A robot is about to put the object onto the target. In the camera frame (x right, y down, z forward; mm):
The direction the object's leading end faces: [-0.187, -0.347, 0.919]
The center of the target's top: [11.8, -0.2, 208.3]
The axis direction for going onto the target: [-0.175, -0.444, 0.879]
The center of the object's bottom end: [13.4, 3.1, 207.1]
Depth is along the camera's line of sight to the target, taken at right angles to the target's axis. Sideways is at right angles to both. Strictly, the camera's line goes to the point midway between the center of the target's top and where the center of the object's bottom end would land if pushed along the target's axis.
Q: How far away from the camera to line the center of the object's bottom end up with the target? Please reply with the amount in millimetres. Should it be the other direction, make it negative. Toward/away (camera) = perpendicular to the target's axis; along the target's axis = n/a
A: -2.6
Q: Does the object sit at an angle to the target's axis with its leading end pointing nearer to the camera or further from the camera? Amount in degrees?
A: Further, 5°
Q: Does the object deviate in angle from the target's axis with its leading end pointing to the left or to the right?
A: Left
